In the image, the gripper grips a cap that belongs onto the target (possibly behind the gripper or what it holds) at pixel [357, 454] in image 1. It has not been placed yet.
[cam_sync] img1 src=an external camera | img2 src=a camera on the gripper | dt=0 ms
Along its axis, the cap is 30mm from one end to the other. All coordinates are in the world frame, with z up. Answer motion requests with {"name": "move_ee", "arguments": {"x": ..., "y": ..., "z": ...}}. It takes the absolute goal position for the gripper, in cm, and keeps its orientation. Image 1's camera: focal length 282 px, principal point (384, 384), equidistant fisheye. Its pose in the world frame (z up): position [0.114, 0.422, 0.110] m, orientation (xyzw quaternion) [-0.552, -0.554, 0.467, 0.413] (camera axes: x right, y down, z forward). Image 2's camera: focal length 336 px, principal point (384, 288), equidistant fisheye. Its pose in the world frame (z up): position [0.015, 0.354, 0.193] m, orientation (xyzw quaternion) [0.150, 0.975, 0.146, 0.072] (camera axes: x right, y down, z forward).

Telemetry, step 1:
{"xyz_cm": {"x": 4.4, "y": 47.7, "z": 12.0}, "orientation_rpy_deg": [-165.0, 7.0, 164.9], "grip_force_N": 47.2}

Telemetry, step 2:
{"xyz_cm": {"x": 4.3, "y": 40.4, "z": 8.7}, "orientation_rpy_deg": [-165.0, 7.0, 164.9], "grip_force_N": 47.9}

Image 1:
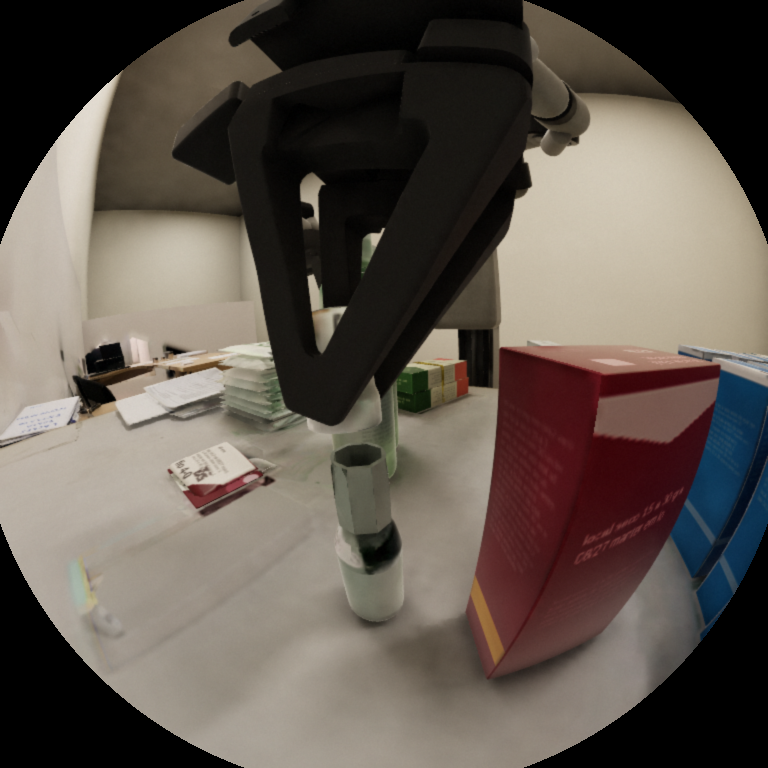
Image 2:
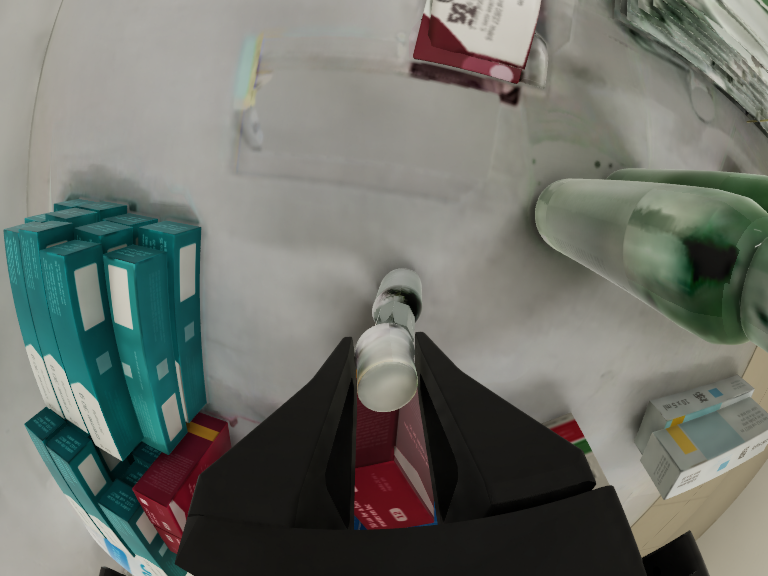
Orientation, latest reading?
[-165.0, 7.0, 164.9]

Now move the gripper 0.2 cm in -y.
{"name": "move_ee", "arguments": {"x": 4.3, "y": 40.2, "z": 8.7}}

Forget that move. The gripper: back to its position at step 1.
{"name": "move_ee", "arguments": {"x": 4.4, "y": 47.7, "z": 12.0}}
